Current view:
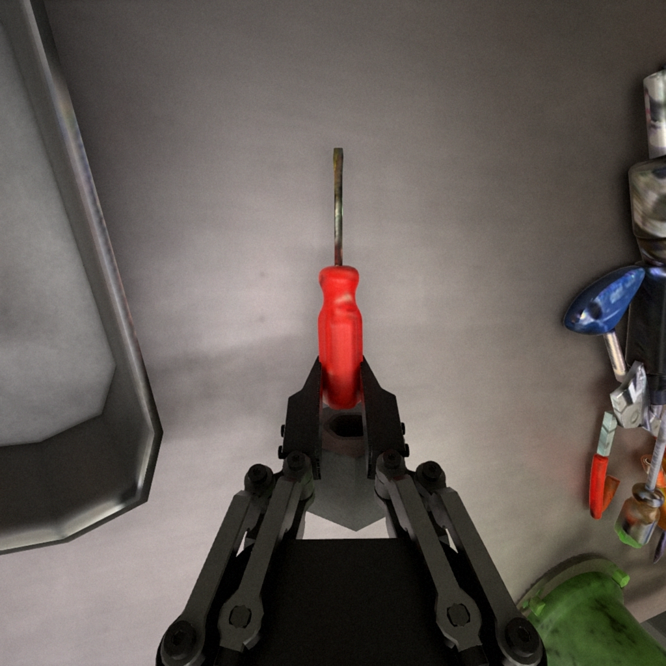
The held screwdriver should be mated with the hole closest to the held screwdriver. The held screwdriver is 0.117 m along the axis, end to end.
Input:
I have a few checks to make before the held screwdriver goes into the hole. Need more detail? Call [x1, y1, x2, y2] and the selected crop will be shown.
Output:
[250, 260, 490, 500]
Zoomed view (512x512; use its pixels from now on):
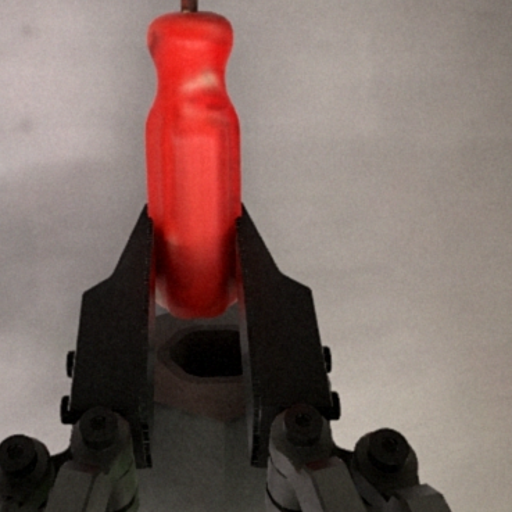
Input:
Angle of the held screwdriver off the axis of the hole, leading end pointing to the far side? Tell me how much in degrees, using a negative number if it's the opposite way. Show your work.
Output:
If it were straight, the held screwdriver would be seen about 63° from end-on
It's seen about 63° from end-on
Its rear end leans 63 - 63 = 0°
=> 0
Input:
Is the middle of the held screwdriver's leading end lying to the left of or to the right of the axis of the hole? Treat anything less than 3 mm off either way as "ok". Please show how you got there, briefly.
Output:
Leading end at (197, 307), hole at (216, 351)
Gap along the axis ≈ 8.5 mm
Pushed straight in, it lands at (198, 340)
Its miss has a component of 18.2 px left
Scale that way ≈ 4.28 px/mm
Offset = 18.2 / 4.28 = 4.3 mm
=> Left
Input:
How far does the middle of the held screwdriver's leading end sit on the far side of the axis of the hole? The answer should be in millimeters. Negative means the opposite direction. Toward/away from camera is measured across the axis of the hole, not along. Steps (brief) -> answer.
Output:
Leading end at (197, 307), hole at (216, 351)
Gap along the axis ≈ 8.5 mm
Pushed straight in, it lands at (198, 340)
Its miss has a component of 12.1 px to the far side
Scale that way ≈ 2.17 px/mm
Offset = 12.1 / 2.17 = 5.6 mm
=> 5.6
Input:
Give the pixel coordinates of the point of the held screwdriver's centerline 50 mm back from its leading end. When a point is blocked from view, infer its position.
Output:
(192, 97)
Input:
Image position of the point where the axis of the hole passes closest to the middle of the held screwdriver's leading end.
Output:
(215, 318)
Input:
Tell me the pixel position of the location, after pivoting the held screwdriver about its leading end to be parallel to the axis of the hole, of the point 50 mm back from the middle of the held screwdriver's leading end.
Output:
(191, 98)
